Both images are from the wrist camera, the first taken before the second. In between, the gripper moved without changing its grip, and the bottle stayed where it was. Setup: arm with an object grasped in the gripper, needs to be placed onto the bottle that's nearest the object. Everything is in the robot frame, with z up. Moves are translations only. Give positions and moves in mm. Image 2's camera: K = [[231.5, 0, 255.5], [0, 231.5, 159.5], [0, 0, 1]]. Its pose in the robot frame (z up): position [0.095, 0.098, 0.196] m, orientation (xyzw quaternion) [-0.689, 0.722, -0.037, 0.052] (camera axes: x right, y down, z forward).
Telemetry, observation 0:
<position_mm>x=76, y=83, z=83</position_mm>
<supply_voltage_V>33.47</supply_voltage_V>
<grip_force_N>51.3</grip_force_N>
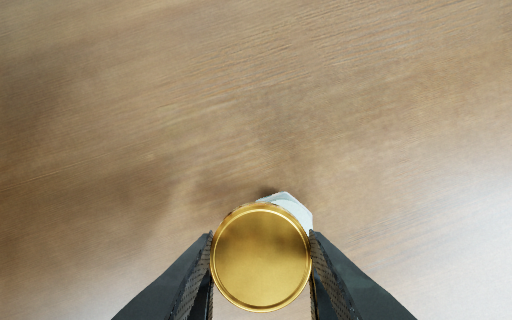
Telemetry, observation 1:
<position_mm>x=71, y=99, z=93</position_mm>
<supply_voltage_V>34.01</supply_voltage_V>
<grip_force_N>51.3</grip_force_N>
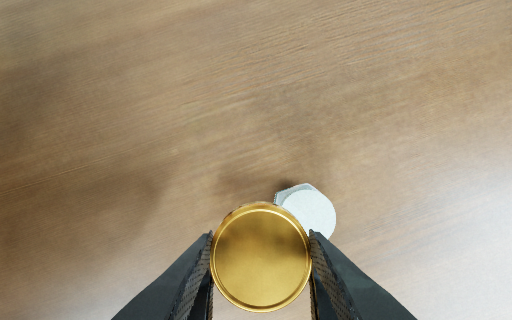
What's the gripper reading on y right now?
99

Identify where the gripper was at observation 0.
x=76, y=83, z=83

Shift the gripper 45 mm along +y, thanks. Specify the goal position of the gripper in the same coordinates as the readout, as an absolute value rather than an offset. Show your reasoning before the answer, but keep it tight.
Now at x=71, y=99, z=93
Move by x=0, y=45, z=0
x: 71 + 0 = 71
y: 99 + 45 = 144
z: 93 + 0 = 93
Answer: x=71, y=144, z=93
